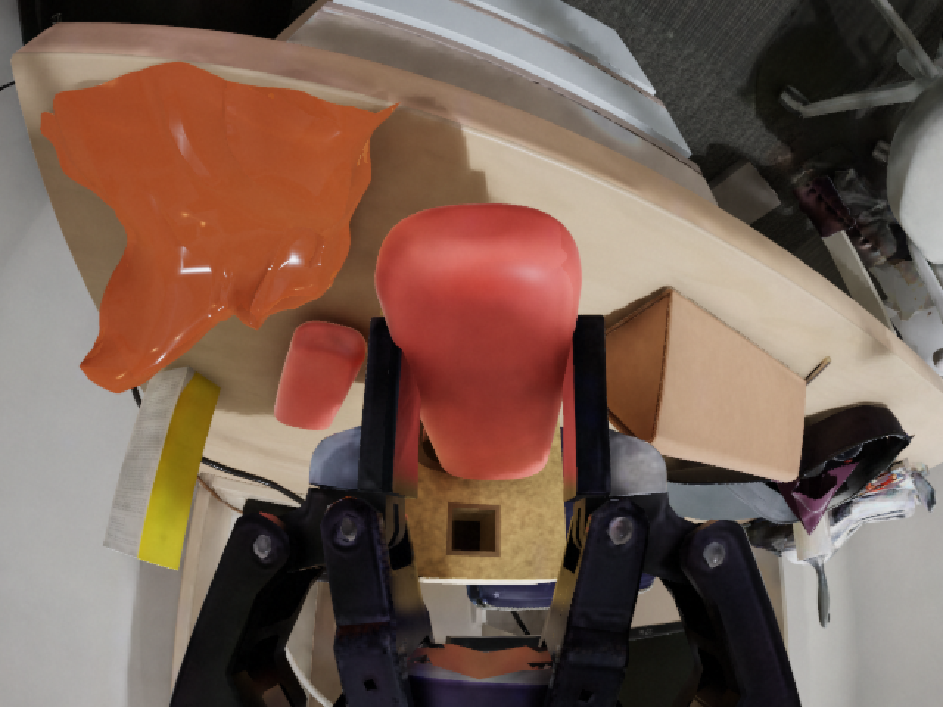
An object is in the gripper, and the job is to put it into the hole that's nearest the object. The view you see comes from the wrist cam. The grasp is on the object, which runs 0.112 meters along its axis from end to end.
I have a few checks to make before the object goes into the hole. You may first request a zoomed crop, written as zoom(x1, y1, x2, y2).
zoom(280, 110, 730, 560)
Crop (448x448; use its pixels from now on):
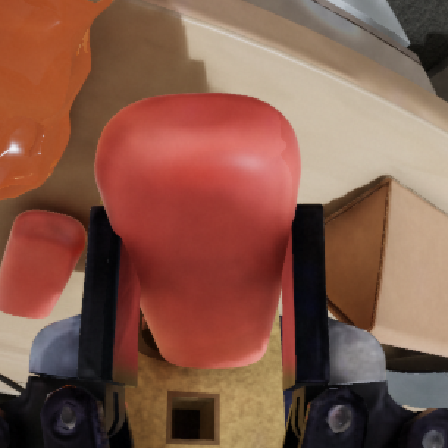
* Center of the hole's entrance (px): [194, 330]
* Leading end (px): [212, 340]
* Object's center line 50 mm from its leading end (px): [207, 281]
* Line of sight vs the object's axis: 19.1 degrees
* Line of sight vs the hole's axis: 22.7 degrees
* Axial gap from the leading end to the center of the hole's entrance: 6.6 mm
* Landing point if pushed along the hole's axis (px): [208, 345]
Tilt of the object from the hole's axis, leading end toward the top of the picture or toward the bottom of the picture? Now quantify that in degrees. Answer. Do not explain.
Down, 0.6 degrees
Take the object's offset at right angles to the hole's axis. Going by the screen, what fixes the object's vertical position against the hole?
Bring it higher
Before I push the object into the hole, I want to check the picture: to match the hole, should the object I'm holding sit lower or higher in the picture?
higher
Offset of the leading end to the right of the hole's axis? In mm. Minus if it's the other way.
5.5
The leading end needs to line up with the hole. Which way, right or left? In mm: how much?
Left, 5.5 mm
